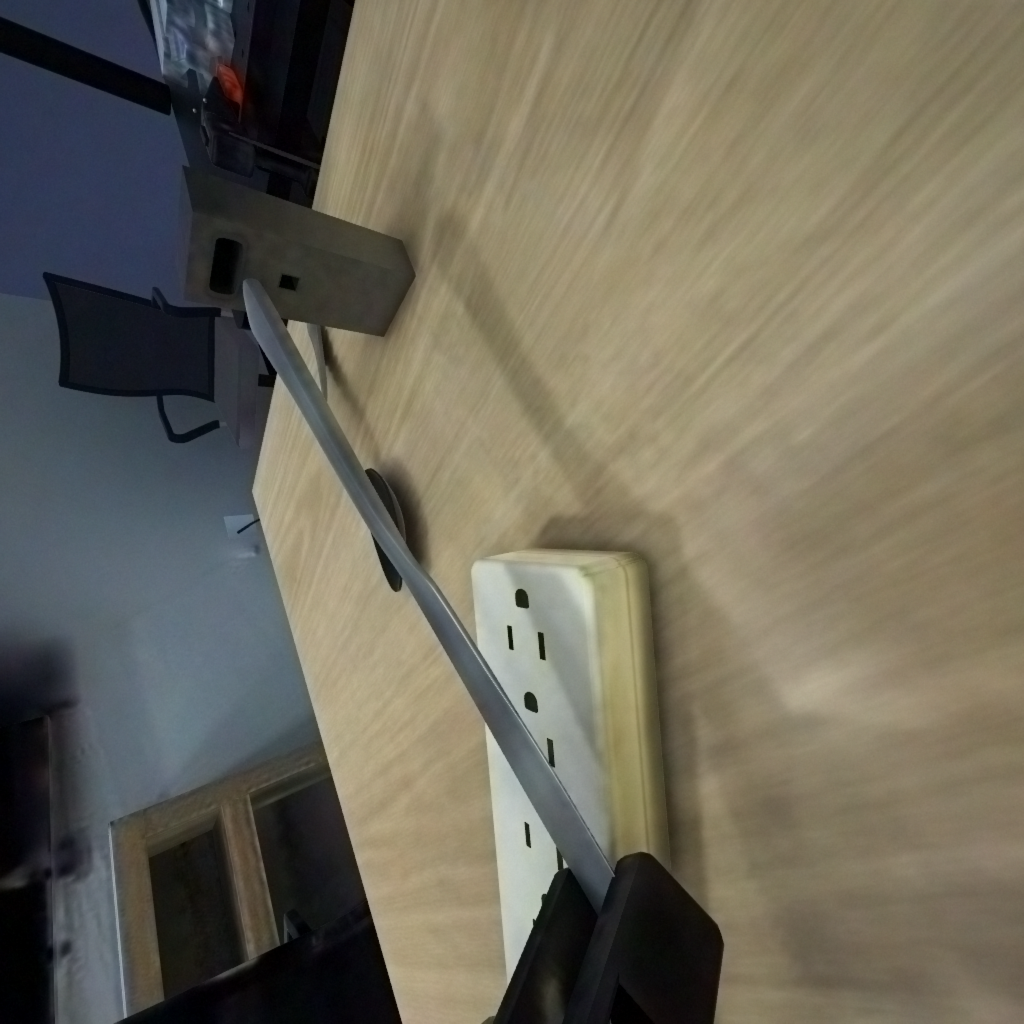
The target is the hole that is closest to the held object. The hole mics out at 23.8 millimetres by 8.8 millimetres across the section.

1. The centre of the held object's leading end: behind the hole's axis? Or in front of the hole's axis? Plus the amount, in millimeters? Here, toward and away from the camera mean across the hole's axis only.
4.3 mm in front
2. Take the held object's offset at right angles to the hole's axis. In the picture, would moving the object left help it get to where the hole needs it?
Yes
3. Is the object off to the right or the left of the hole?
It's off to the right.
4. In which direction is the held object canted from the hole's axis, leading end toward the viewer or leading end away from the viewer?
Away
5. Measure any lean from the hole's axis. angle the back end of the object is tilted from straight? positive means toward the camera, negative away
+7°
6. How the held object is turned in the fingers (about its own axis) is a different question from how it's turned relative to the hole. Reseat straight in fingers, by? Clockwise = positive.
+13°
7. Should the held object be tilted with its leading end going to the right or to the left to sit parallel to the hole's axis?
Right
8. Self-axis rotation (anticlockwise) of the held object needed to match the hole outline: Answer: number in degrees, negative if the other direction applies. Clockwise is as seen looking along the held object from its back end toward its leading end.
-13
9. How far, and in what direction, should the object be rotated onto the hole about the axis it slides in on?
13 degrees clockwise
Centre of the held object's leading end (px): (247, 293)
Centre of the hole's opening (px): (226, 268)
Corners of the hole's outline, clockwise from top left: (216, 235), (245, 243), (235, 296), (208, 290)
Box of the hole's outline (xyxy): [208, 235, 245, 296]
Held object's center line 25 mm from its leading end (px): (275, 340)
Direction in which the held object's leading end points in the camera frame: [-0.54, -0.78, 0.32]
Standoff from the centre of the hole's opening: 17.0 mm
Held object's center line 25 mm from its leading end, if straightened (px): (262, 350)
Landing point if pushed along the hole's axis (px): (238, 257)
